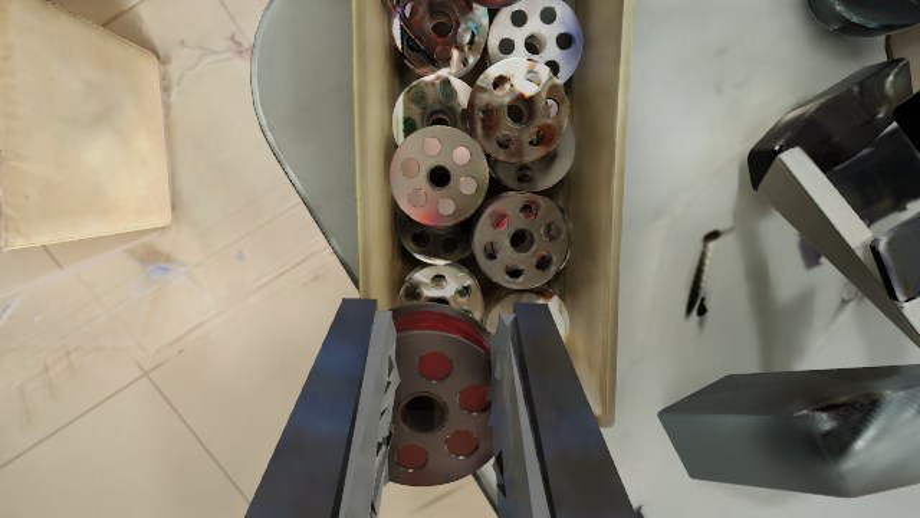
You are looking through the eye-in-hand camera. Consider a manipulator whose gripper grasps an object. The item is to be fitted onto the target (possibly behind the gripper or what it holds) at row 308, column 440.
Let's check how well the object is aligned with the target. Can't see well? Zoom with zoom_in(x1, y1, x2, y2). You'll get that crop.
zoom_in(250, 148, 620, 518)
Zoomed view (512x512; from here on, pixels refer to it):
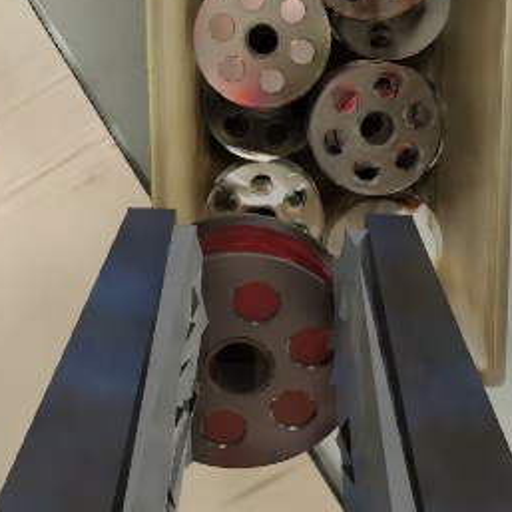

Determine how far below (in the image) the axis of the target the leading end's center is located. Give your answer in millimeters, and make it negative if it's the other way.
-6

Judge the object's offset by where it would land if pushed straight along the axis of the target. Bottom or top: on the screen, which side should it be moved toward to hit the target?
bottom

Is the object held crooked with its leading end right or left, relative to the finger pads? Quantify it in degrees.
0°

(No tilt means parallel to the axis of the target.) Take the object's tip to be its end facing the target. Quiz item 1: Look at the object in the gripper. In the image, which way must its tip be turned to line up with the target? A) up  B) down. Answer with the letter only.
B
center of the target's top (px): (263, 221)
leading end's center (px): (242, 312)
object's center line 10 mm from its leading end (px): (239, 362)
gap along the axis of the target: 62 mm
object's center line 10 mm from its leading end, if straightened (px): (239, 350)
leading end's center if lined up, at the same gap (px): (261, 358)
